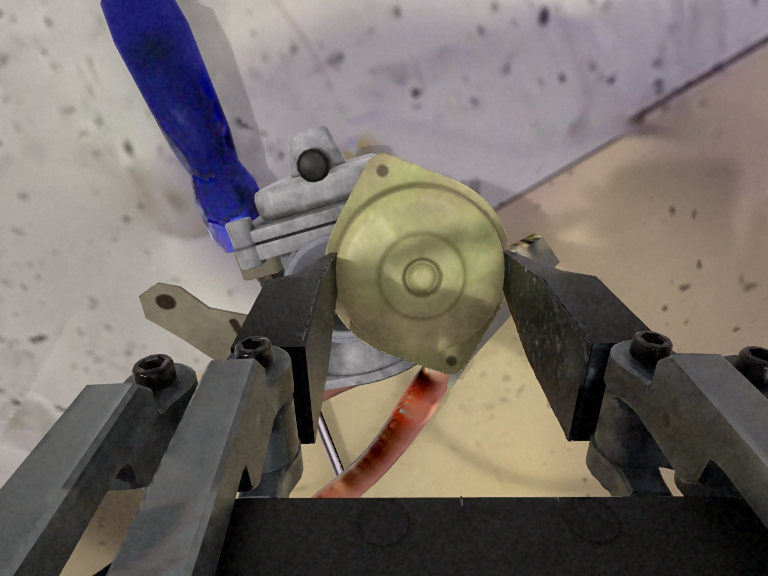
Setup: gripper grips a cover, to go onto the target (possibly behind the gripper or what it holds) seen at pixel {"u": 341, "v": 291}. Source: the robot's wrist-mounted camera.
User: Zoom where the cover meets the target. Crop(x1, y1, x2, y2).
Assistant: crop(250, 60, 650, 460)
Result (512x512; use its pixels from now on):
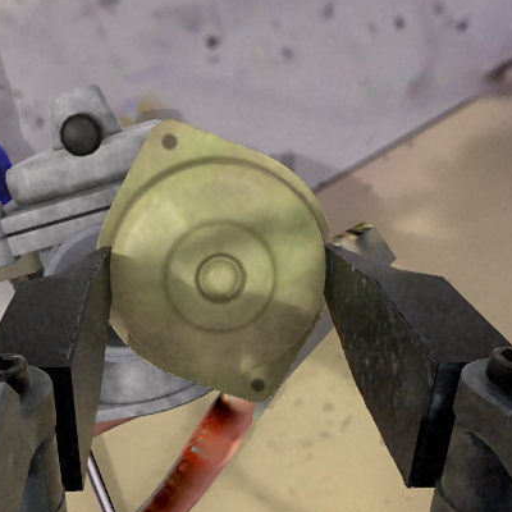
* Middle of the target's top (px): (117, 296)
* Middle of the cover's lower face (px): (215, 268)
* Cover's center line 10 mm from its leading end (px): (219, 276)
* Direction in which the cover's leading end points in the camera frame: [-0.02, -0.22, 0.98]
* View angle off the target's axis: 19 degrees
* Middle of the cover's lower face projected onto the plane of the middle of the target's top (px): (212, 261)
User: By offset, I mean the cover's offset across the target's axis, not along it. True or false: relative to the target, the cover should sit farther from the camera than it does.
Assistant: True
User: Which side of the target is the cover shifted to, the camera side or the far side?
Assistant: The camera side, 7.1 mm.
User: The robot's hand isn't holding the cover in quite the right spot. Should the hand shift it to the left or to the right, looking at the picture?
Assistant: It should shift it to the left.
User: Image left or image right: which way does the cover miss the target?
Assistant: Image right
